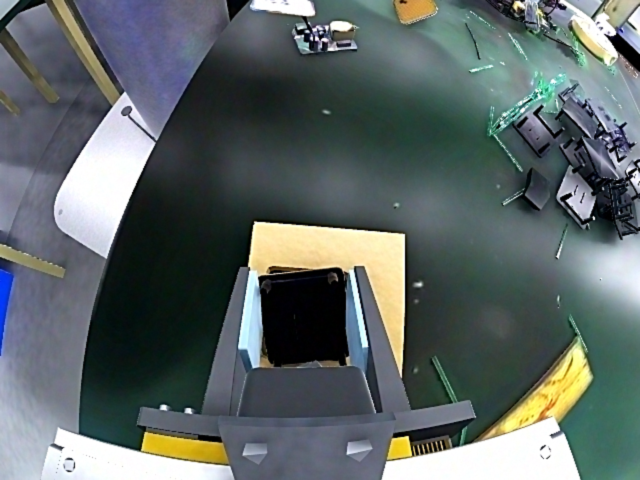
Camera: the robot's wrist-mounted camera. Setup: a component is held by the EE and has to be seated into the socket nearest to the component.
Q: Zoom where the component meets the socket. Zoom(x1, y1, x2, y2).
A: zoom(190, 250, 390, 450)
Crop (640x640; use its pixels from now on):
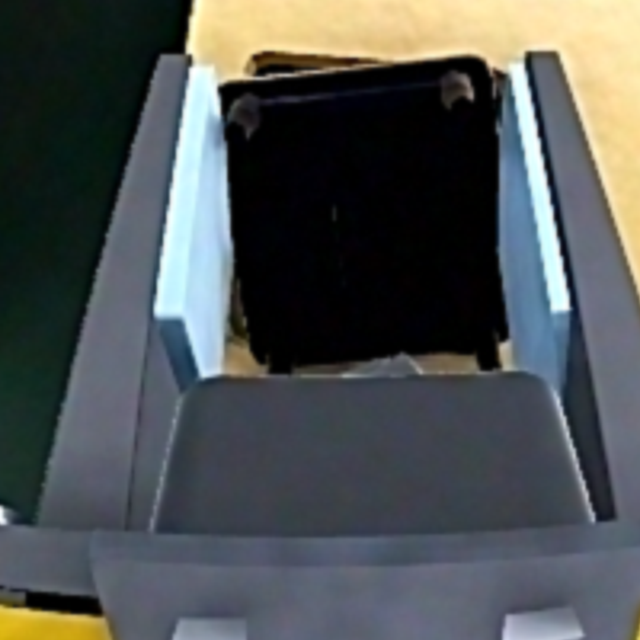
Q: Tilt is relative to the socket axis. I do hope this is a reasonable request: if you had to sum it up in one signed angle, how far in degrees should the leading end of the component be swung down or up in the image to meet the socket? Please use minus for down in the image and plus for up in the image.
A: -21°
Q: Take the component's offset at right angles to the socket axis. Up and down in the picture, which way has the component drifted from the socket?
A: Down
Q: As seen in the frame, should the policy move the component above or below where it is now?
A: Above
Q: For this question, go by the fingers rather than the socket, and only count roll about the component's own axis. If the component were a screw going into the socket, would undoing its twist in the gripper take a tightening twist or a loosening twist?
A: It would take a tightening twist of 6 degrees.
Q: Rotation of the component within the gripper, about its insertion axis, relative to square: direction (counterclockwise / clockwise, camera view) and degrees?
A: counterclockwise, 6°
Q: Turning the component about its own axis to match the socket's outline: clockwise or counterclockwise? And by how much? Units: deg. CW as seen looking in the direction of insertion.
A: 11° clockwise
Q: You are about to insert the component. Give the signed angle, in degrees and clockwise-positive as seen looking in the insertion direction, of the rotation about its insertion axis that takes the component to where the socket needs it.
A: +11°
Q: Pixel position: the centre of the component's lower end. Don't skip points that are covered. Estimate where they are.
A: x=366, y=215
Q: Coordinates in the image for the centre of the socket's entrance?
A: x=368, y=207
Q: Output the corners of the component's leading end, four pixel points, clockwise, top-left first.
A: x=208, y=80, x=490, y=50, x=516, y=336, x=252, y=363
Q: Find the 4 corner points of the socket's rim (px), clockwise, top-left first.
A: x=245, y=47, x=512, y=68, x=496, y=364, x=218, y=344
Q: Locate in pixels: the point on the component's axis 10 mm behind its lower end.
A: x=366, y=239
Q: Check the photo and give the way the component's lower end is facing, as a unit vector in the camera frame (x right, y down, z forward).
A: [-0.04, -0.07, 1.00]
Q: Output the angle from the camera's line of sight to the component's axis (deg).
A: 18
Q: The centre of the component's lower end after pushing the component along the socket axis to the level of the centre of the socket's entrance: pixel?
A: x=365, y=218
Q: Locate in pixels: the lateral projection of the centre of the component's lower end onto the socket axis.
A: x=369, y=203
